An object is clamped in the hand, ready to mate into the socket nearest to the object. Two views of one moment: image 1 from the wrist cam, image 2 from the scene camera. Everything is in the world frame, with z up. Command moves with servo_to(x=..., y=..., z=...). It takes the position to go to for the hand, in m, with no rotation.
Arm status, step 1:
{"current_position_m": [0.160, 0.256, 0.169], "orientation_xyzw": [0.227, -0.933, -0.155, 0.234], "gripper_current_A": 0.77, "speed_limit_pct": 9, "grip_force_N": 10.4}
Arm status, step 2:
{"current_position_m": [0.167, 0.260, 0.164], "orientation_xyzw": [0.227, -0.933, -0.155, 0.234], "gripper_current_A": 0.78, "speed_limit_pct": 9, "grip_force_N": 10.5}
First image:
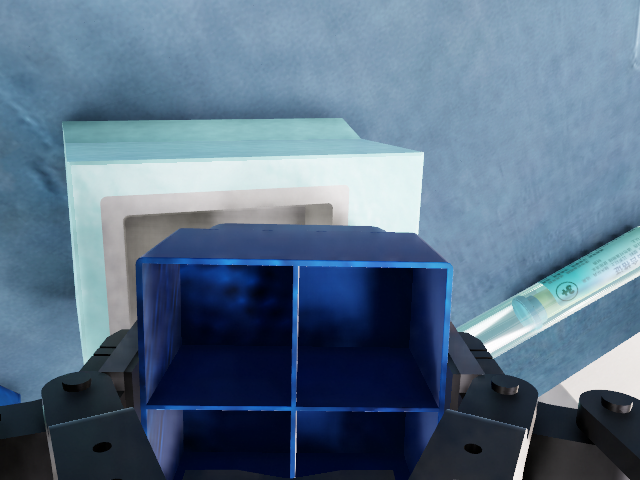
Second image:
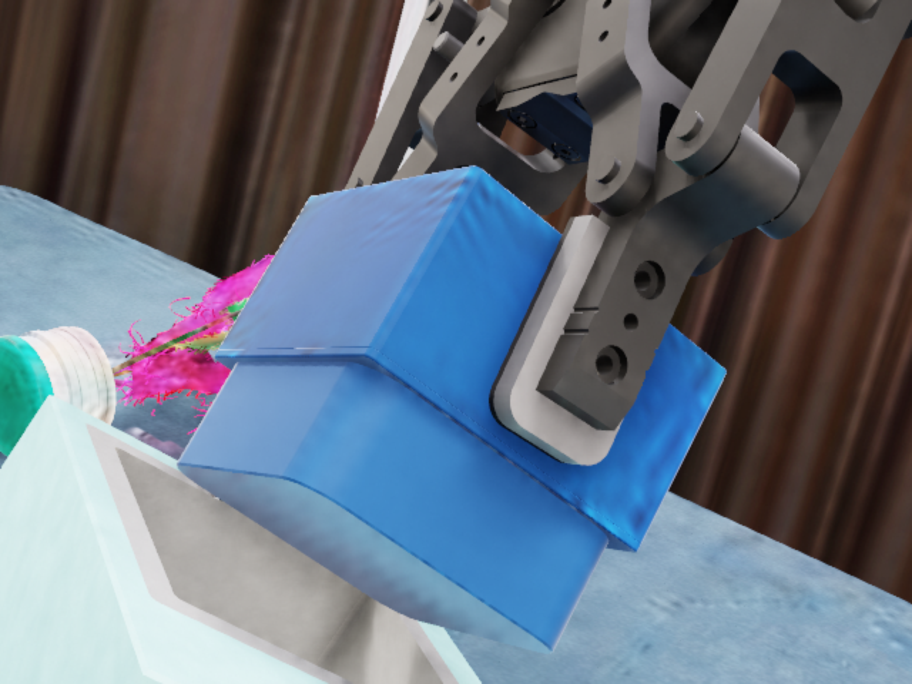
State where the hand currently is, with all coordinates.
[0.167, 0.260, 0.164]
